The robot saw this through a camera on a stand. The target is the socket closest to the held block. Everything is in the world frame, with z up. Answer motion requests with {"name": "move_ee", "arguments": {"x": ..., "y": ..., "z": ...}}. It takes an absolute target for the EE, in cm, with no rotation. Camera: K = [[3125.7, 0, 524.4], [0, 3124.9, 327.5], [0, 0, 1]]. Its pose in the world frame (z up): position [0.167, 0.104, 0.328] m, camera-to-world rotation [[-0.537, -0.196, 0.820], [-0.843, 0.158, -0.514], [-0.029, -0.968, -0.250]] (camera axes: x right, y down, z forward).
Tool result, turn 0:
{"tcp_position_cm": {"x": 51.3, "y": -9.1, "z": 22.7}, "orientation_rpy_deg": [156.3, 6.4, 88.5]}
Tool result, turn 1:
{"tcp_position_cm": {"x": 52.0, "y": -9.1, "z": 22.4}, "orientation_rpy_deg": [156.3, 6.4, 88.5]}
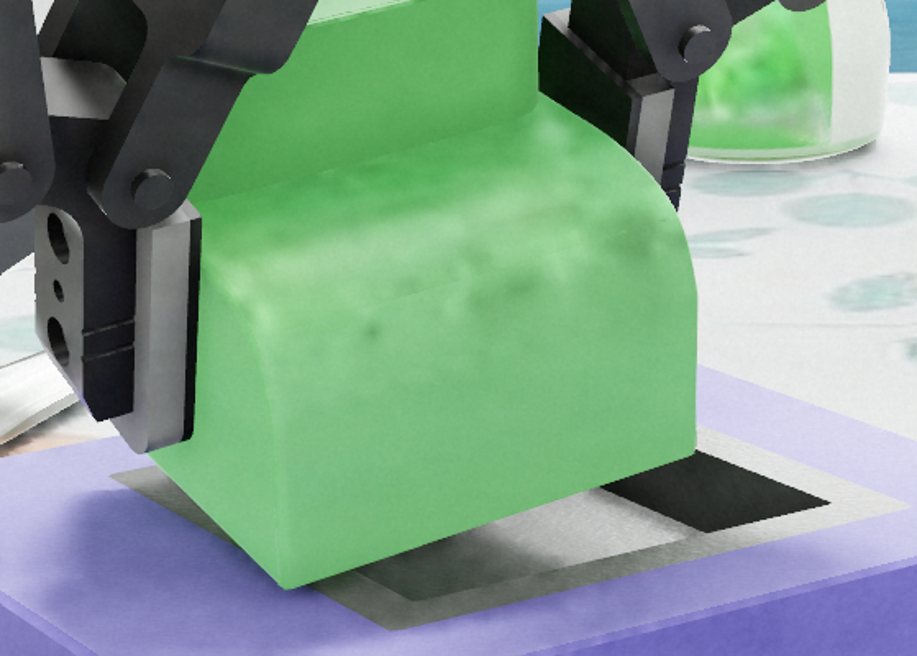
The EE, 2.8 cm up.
{"name": "move_ee", "arguments": {"x": 52.0, "y": -9.1, "z": 25.2}}
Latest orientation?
[156.3, 6.4, 88.5]
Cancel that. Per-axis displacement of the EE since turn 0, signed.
{"x": 0.7, "y": 0.0, "z": -0.3}
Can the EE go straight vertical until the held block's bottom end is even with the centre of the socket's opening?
{"name": "move_ee", "arguments": {"x": 52.0, "y": -9.1, "z": 21.4}}
